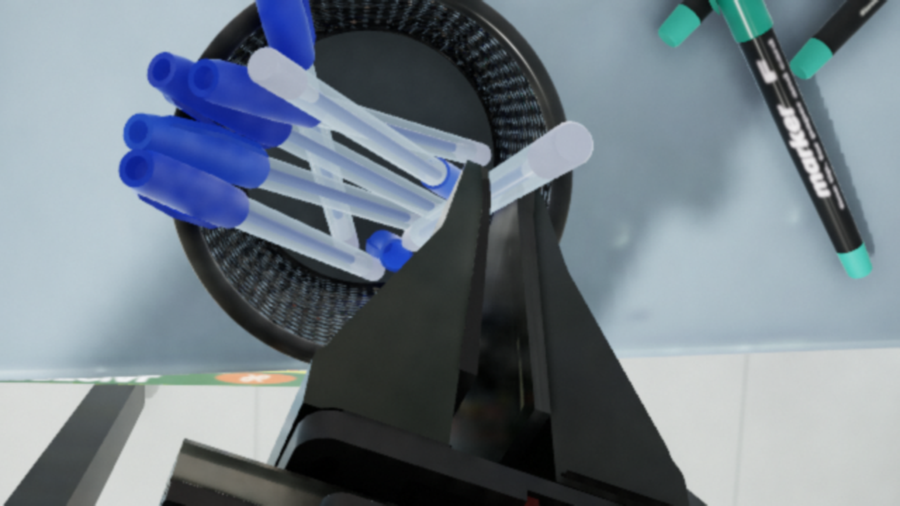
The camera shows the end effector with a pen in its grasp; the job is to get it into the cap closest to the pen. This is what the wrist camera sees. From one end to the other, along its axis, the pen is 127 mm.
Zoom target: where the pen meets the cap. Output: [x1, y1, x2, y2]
[340, 160, 490, 310]
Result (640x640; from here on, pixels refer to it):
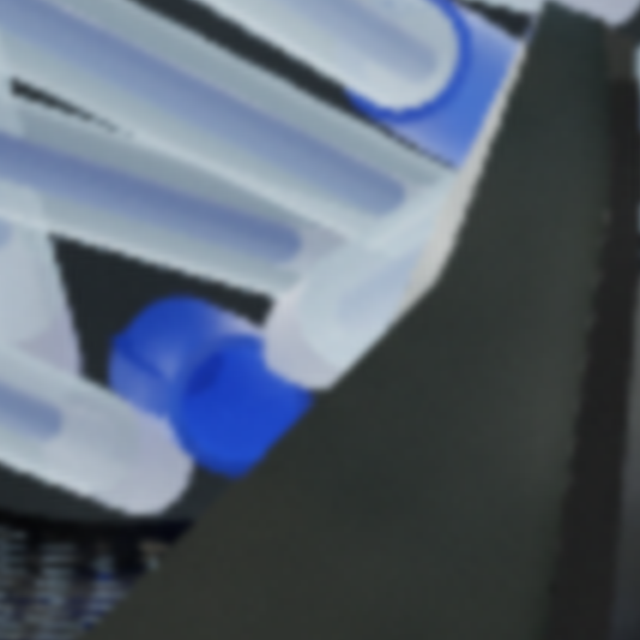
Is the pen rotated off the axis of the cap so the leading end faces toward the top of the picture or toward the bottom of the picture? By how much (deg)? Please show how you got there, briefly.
Leading end at (267, 365)
30 mm back along its center line: (380, 297)
If it were straight, that would be at (331, 412)
The difference has a component of 112.7 px toward the top of the picture
At about 16.96 px/mm, that's 112.7 / 16.96 = 6.6 mm
Its rear end leans asin(6.6 / 30) = 13° that way, so its leading end points toward the bottom of the picture
Answer: down, 13°
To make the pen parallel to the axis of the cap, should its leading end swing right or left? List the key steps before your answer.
Leading end at (267, 365)
30 mm back along its center line: (380, 297)
If it were straight, that would be at (331, 412)
The difference has a component of 52.0 px right
At about 17.02 px/mm, that's 52.0 / 17.02 = 3.1 mm
Its rear end leans asin(3.1 / 30) = 6° that way, so its leading end points left
Answer: right
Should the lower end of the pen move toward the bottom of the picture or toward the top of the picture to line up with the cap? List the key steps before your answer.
Leading end at (267, 365), cap at (239, 404)
Gap along the axis ≈ 1.1 mm
Pushed straight in, it lands at (265, 363)
Its miss has a component of 40.8 px toward the top of the picture
Scale that way ≈ 15.21 px/mm
Offset = 40.8 / 15.21 = 2.7 mm
Answer: down
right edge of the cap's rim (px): (298, 403)
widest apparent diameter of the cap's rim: 117 px
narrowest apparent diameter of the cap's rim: 113 px
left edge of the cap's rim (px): (181, 405)
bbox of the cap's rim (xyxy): [182, 347, 297, 461]
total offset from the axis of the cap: 3.2 mm
